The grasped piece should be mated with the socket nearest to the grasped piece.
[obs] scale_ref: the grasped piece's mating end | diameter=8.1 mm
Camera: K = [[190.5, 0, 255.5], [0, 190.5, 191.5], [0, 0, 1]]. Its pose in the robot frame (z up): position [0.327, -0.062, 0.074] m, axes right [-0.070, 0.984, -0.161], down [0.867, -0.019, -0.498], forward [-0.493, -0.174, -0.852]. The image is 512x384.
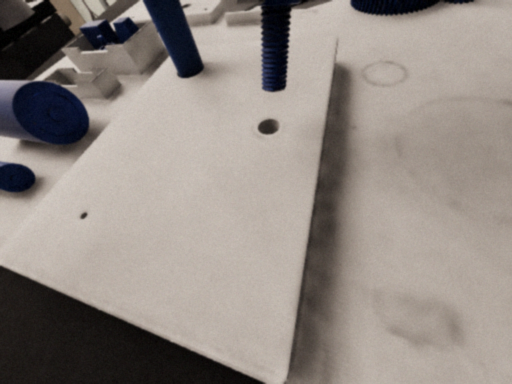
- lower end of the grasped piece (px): [273, 88]
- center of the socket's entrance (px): [268, 126]
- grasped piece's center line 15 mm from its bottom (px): [275, 29]
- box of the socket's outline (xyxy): [258, 118, 279, 134]
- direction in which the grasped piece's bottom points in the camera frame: [0.04, 0.68, 0.73]
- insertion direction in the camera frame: [0.16, 0.50, 0.85]
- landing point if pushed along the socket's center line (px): [277, 126]
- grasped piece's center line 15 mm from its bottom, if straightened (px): [269, 33]
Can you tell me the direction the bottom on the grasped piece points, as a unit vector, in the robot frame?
[0.23, -0.10, -0.97]
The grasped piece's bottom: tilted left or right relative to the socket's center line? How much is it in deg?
left, 7°
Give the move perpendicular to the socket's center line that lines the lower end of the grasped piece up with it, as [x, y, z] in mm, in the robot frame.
[-0.6, -3.4, 0.0]
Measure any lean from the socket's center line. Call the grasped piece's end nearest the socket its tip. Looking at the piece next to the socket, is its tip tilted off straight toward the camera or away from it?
Its tip is tilted off toward the camera.
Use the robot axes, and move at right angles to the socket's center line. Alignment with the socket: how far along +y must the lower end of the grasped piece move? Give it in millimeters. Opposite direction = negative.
-3.4
